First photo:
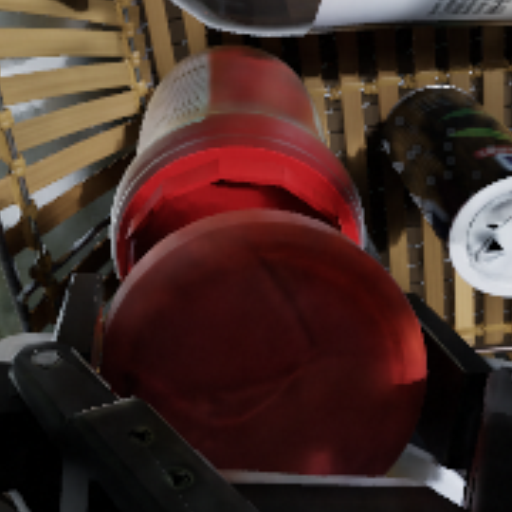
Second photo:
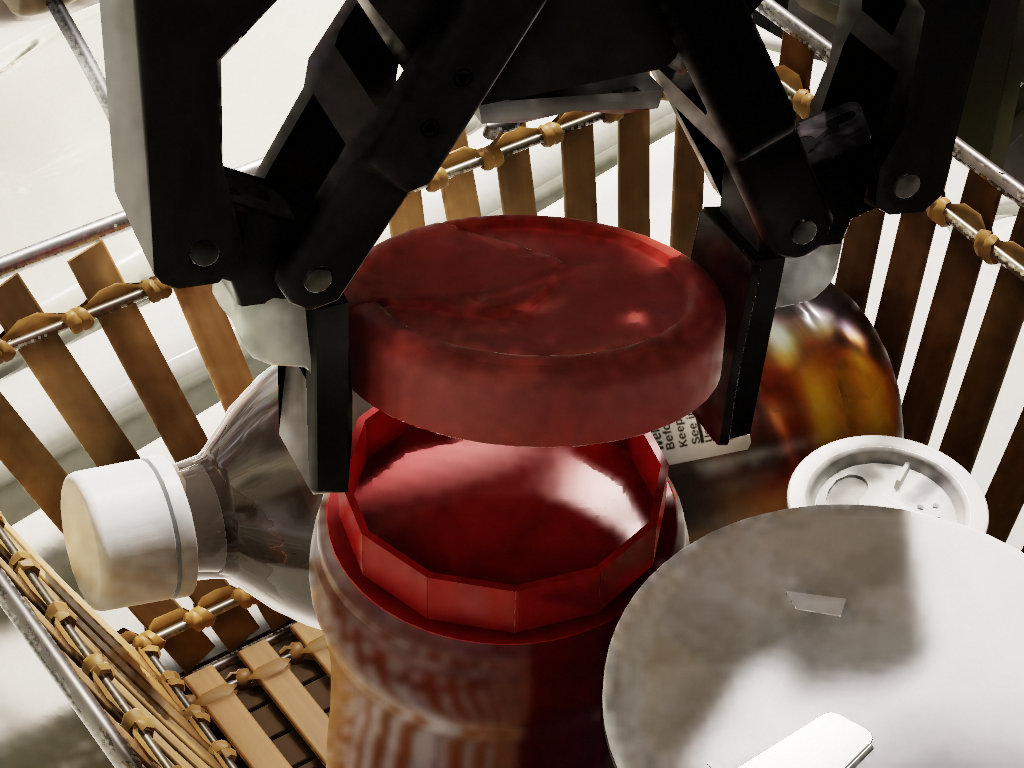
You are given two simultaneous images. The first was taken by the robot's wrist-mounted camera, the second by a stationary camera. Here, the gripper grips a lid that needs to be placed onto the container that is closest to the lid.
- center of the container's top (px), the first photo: (236, 280)
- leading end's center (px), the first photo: (253, 356)
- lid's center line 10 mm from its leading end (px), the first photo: (262, 378)
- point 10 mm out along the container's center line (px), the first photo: (237, 303)
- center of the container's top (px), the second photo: (504, 469)
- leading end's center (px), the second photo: (528, 357)
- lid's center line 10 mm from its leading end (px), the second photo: (530, 303)
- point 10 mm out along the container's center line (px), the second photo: (505, 428)
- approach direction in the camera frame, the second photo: [-0.03, 0.74, 0.67]
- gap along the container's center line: 26.8 mm
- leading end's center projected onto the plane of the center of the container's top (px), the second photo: (524, 470)
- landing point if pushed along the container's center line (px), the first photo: (248, 286)
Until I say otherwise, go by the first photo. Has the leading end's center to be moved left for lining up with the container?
yes
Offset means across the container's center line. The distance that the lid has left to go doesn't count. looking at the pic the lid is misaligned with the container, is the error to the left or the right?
to the right
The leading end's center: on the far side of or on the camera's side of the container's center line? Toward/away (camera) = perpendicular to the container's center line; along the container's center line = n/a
far side
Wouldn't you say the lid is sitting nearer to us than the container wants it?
No
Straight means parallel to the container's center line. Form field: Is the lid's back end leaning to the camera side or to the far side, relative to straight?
The back end leans 13.3° to the camera side.
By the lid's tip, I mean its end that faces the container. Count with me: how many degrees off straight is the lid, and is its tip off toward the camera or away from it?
13.3 degrees, away from the camera.
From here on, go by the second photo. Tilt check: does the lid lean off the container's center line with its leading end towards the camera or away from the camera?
towards
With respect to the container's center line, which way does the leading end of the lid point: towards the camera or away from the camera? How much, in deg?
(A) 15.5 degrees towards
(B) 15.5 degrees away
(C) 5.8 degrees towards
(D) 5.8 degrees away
A
